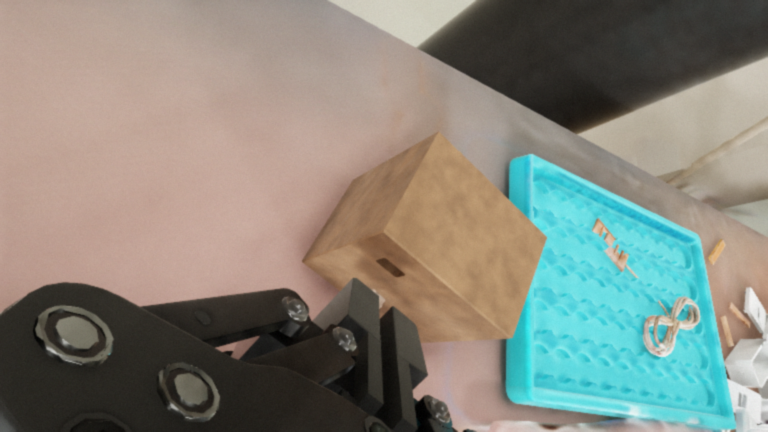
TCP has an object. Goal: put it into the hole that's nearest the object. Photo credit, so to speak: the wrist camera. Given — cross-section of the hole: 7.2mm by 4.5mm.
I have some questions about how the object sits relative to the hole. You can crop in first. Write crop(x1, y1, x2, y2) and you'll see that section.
crop(330, 230, 430, 330)
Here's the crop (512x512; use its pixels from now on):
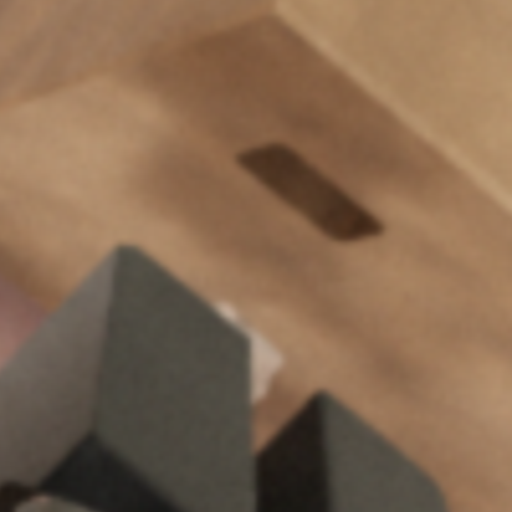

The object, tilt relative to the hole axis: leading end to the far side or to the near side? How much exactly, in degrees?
0°

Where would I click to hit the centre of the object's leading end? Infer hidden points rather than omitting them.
[248, 329]

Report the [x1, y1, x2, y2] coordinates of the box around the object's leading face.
[209, 299, 288, 359]

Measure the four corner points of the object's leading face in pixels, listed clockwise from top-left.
[209, 301], [227, 299], [288, 358], [270, 359]

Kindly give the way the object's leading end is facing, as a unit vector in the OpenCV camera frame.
[0.50, -0.70, 0.50]

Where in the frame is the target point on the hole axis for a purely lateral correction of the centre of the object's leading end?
[240, 325]

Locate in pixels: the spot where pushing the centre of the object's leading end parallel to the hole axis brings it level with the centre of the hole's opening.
[317, 197]
